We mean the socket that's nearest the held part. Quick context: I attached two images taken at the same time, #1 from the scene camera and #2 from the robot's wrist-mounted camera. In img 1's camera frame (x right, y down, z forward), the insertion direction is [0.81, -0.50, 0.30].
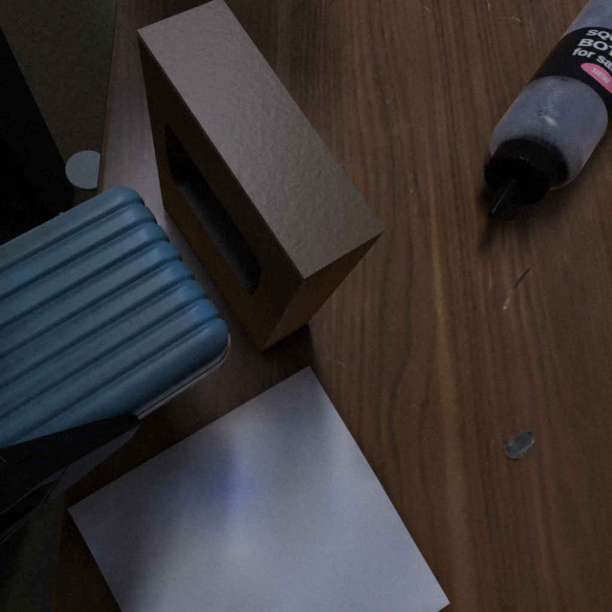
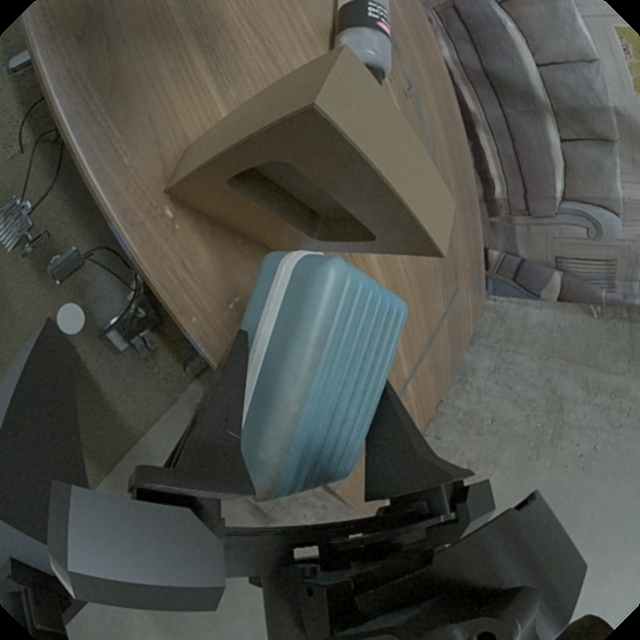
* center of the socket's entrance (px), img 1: (211, 215)
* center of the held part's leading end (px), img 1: (188, 272)
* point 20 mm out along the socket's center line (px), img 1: (171, 236)
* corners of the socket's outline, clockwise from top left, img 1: (162, 114), (264, 268), (252, 301), (168, 174)
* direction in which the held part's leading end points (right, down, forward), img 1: [0.81, -0.53, 0.26]
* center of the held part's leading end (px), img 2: (345, 273)
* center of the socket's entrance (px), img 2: (303, 209)
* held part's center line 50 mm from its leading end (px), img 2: (314, 368)
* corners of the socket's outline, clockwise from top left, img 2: (220, 181), (280, 155), (382, 242), (317, 242)
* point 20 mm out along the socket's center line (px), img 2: (291, 244)
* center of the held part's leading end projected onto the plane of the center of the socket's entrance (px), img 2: (358, 229)
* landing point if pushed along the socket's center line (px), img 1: (242, 242)
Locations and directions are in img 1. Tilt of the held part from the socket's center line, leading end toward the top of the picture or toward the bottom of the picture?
up
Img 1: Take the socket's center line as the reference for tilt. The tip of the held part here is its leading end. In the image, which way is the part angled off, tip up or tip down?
Tip up
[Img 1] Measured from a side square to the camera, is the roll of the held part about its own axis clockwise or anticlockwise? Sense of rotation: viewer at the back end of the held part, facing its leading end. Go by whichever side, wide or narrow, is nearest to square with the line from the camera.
anticlockwise
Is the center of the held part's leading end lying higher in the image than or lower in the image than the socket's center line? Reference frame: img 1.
lower
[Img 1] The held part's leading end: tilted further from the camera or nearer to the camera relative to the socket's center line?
nearer
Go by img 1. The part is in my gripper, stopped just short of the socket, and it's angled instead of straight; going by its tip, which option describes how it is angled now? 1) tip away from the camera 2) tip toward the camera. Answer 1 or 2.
2
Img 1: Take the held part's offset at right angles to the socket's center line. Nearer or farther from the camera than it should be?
nearer
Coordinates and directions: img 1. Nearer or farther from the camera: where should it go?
farther
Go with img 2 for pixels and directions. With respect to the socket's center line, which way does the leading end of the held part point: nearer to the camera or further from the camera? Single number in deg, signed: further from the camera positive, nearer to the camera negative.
-3
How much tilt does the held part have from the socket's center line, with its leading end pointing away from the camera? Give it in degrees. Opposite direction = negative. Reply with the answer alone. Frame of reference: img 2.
-3
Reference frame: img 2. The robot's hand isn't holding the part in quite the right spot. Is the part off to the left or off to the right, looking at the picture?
It's off to the right.
